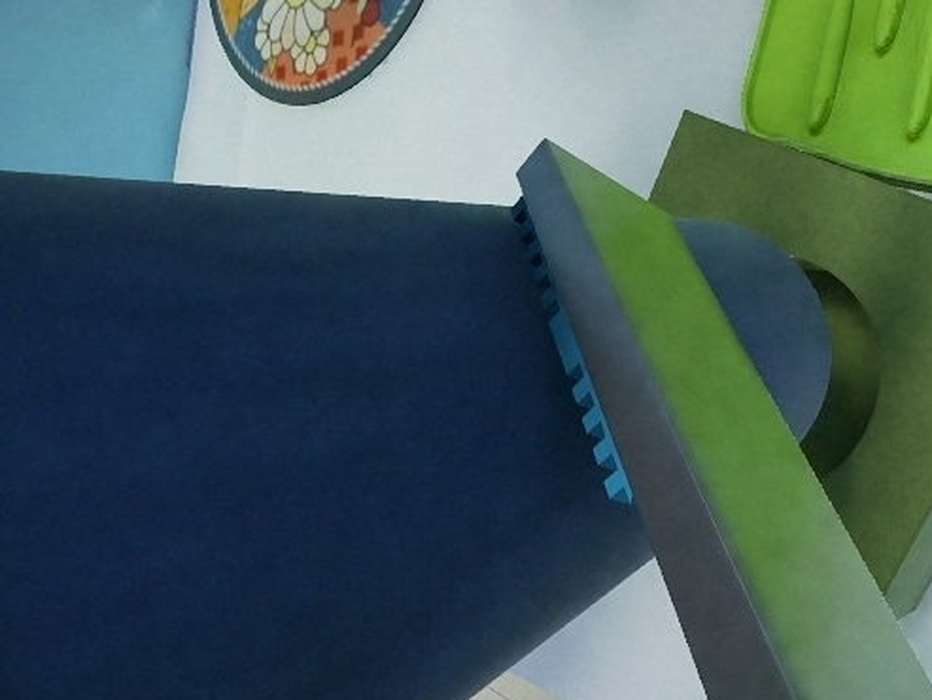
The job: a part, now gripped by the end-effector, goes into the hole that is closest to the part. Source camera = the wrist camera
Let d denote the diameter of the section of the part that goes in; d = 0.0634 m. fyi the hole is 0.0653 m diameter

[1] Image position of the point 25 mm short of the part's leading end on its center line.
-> [662, 366]
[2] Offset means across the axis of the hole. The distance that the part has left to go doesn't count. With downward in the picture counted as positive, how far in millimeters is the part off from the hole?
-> -4 mm
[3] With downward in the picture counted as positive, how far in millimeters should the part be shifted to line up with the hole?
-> +4 mm
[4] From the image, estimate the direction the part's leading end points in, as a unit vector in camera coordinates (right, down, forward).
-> [0.44, -0.19, 0.88]
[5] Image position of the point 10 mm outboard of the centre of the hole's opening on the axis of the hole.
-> [745, 373]
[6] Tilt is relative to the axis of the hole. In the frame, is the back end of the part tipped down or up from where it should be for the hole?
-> down
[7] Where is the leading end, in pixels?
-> [701, 354]
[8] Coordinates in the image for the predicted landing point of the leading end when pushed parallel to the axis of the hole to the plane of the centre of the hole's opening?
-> [762, 361]
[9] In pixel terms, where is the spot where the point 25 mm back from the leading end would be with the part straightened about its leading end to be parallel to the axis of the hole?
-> [647, 347]
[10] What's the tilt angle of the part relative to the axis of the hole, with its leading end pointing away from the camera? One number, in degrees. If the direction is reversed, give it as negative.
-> 9
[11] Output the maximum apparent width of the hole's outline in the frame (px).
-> 240
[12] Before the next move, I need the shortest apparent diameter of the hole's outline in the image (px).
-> 219
